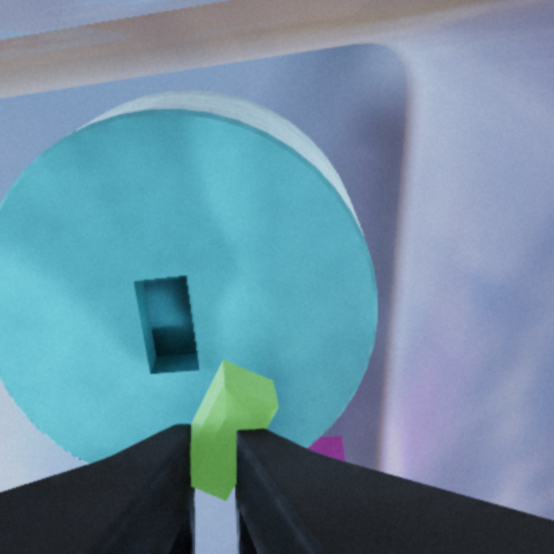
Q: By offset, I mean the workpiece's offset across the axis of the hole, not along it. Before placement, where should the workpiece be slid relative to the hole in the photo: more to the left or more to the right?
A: It should be slid more to the left.
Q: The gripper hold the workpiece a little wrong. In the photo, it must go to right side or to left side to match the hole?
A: Left side
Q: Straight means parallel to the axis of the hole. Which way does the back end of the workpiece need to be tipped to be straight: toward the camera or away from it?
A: The back end needs to be tipped away from the camera.
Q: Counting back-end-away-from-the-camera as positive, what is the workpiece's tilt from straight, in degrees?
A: -7 degrees
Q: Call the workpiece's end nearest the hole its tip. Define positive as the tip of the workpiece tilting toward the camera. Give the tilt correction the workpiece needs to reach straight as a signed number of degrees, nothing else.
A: 7
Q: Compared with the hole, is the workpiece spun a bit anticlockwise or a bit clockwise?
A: clockwise
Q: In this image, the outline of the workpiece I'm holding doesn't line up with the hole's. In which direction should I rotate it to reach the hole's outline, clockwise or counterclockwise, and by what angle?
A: Counterclockwise, 32°.
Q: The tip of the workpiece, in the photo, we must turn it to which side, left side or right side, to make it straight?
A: right
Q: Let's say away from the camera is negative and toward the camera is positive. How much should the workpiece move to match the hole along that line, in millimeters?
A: +5.5 mm
